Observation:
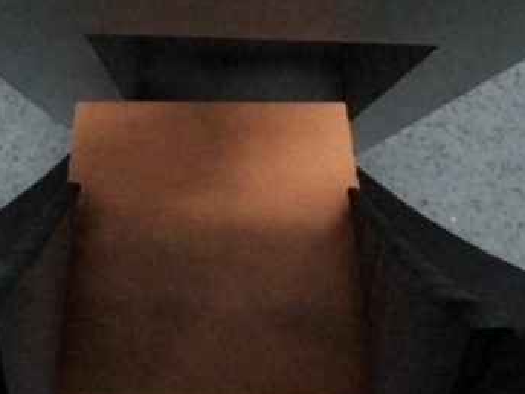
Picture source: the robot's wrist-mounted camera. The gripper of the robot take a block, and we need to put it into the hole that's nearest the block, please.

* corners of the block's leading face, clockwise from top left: (74,99), (347,100), (288,161), (108,160)
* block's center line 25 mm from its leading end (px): (205,227)

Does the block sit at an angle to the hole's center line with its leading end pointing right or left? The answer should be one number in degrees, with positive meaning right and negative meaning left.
-4

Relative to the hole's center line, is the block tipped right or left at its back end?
right
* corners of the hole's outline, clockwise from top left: (82,32), (440,45), (345,126), (134,114)

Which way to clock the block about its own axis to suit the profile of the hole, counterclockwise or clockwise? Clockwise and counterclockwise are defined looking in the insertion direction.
counterclockwise

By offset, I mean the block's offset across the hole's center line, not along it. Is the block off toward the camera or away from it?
away

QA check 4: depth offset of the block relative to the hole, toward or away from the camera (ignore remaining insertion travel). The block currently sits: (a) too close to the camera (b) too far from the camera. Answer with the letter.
b
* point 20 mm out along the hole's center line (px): (241,171)
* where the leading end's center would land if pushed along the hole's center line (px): (204,110)
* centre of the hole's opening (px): (243,90)
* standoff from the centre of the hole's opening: 8 mm

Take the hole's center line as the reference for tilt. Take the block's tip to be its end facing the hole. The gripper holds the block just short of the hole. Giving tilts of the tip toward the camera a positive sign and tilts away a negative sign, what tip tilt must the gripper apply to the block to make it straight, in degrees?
+4°

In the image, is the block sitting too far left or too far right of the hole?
Left

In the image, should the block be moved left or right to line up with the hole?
Right
